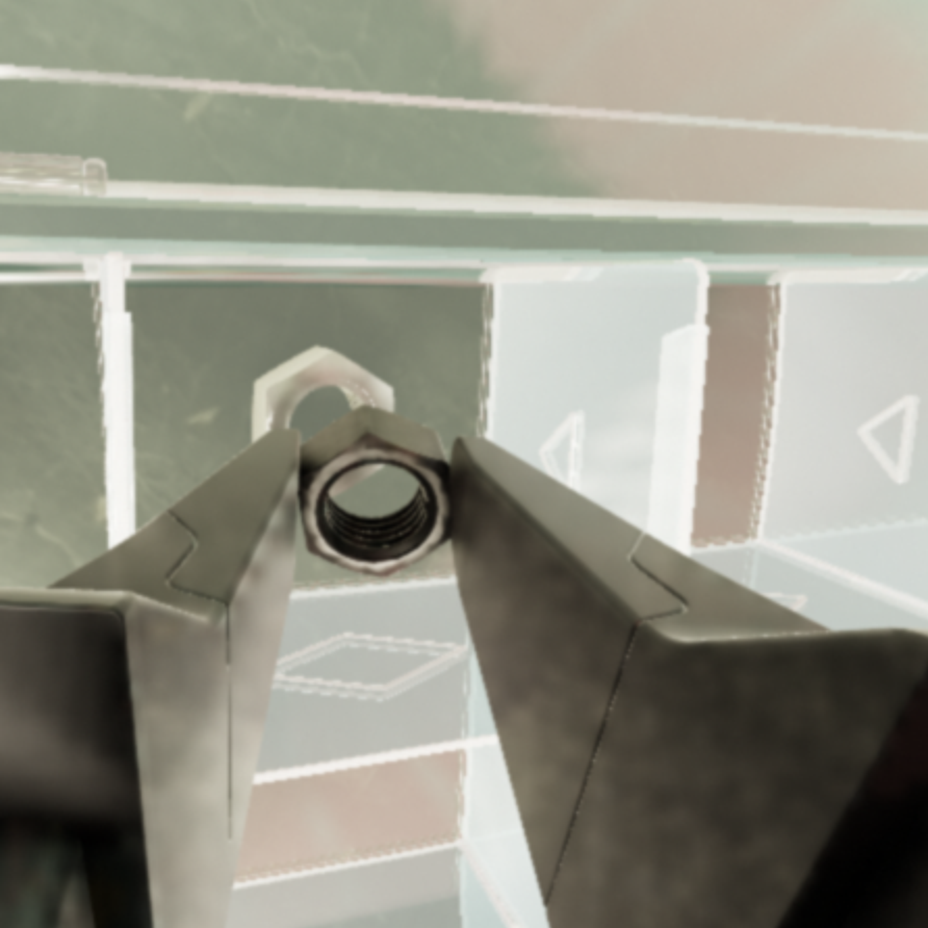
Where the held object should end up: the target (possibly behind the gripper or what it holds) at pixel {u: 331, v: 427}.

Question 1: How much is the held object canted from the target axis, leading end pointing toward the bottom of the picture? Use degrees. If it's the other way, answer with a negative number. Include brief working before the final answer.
Leading end at x=370, y=472
10 mm back along its center line: x=375, y=507
If it were straight, that would be at x=396, y=489
The difference has a component of 17.3 px toward the bottom of the picture
At about 6.93 px/mm, that's 17.3 / 6.93 = 2.5 mm
Its back end leans asin(2.5 / 10) = 14° that way, so its leading end points toward the top of the picture
Final answer: -14

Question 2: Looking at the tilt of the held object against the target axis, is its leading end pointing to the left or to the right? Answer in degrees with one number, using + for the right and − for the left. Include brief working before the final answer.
Leading end at x=370, y=472
10 mm back along its center line: x=375, y=507
If it were straight, that would be at x=396, y=489
The difference has a component of 18.9 px to the left
At about 6.75 px/mm, that's 18.9 / 6.75 = 2.8 mm
Its back end leans asin(2.8 / 10) = 16° that way, so its leading end points to the right
Final answer: +16

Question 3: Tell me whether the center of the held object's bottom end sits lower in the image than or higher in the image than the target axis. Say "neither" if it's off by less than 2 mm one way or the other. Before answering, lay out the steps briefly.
Leading end at x=370, y=472, target at x=331, y=427
Gap along the axis ≈ 17.7 mm
Pushed straight on, it lands at x=334, y=447
Its miss has a component of 20.0 px toward the bottom of the picture
Scale that way ≈ 5.67 px/mm
Offset = 20.0 / 5.67 = 3.5 mm
Final answer: lower

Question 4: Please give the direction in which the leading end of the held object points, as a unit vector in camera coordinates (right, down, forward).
[0.02, -0.45, 0.89]

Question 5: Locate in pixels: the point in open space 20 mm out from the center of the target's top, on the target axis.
x=373, y=453
